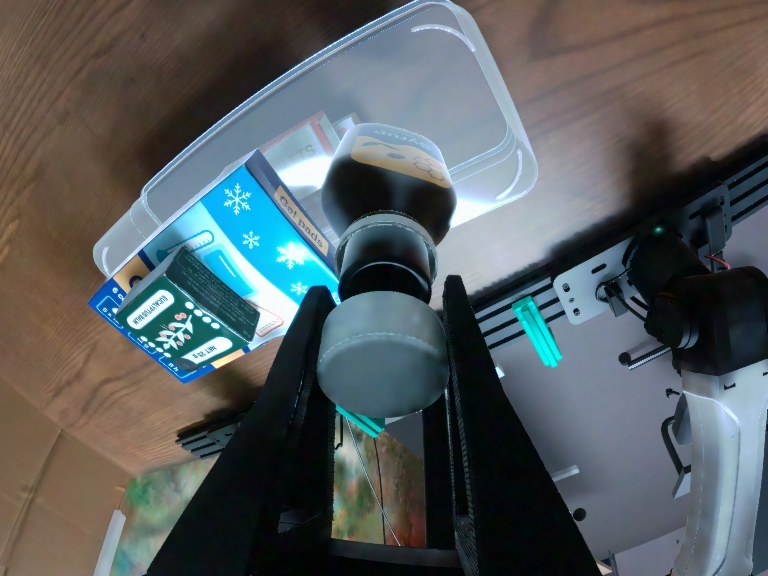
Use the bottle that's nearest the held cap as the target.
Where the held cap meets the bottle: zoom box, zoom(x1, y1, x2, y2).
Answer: zoom(250, 180, 490, 420)
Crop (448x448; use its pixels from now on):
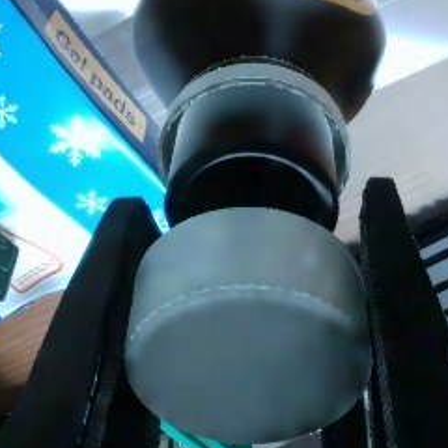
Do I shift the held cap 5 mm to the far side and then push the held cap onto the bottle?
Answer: No. That move goes the wrong way. Shift the held cap 5 mm to the near side. Then slide it straight on.
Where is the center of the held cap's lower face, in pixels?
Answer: (249, 298)
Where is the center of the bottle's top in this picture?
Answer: (251, 214)
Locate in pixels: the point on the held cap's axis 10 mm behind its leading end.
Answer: (248, 354)
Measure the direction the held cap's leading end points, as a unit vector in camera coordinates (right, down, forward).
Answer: [0.01, -0.59, 0.80]
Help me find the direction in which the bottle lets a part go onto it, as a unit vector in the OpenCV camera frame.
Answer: [0.03, -0.61, 0.79]
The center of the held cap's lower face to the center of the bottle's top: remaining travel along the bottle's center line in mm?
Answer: 11 mm
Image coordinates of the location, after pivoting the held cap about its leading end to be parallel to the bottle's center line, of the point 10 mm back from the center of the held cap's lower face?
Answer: (247, 355)
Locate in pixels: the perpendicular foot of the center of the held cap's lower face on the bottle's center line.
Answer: (249, 269)
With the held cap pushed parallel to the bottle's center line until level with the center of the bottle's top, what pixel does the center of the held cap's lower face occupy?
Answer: (251, 242)
